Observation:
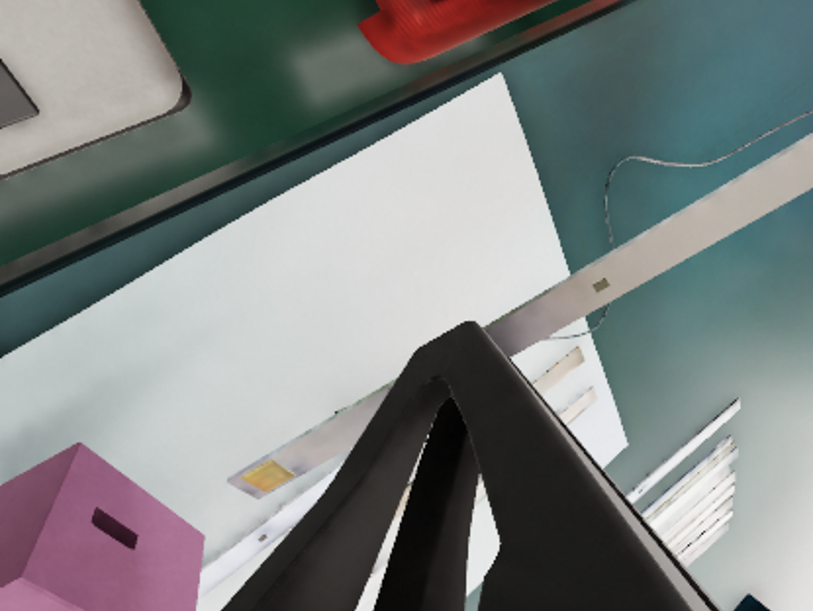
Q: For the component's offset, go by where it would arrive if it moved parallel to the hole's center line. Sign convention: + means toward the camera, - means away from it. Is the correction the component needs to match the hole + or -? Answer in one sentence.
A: The correction is +.

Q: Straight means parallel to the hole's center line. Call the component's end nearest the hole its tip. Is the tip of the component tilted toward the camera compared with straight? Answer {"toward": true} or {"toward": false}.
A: {"toward": false}

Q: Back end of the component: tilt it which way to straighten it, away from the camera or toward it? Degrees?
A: Away from the camera, 21°

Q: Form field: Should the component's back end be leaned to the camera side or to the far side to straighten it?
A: The back end should be leaned 21° to the far side.

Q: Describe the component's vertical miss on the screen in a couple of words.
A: Too far down

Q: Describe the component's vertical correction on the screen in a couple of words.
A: Move it up
